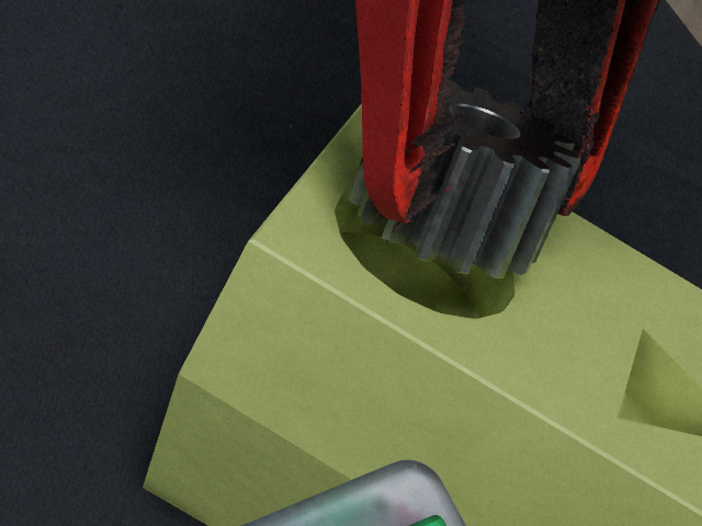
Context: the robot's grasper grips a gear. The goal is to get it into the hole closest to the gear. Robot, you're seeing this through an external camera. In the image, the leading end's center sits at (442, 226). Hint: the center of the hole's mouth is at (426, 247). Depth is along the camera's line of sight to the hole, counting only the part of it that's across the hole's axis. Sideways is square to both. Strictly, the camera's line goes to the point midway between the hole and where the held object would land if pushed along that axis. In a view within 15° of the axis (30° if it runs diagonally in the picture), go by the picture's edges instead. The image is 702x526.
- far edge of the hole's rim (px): (452, 205)
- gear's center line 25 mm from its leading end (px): (484, 122)
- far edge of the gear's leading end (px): (462, 197)
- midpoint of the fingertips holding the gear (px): (466, 190)
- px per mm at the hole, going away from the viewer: 2.4
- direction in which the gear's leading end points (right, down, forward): [-0.32, 0.85, 0.41]
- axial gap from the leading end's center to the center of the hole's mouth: 6.6 mm
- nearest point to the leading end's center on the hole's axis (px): (440, 224)
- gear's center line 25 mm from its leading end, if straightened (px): (498, 135)
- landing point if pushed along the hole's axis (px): (428, 249)
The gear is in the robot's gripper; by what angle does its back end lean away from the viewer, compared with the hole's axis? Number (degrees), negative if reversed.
7.7
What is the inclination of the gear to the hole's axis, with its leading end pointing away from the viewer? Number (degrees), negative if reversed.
-7.7
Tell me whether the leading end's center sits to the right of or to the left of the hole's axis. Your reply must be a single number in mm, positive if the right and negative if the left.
0.5
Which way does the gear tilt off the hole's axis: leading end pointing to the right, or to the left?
right
